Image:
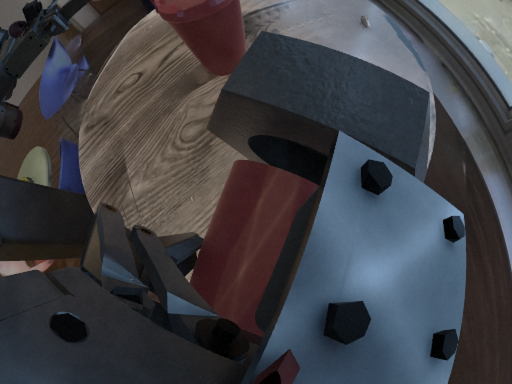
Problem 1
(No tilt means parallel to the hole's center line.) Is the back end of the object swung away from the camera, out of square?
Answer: No
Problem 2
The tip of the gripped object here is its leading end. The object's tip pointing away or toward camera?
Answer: away
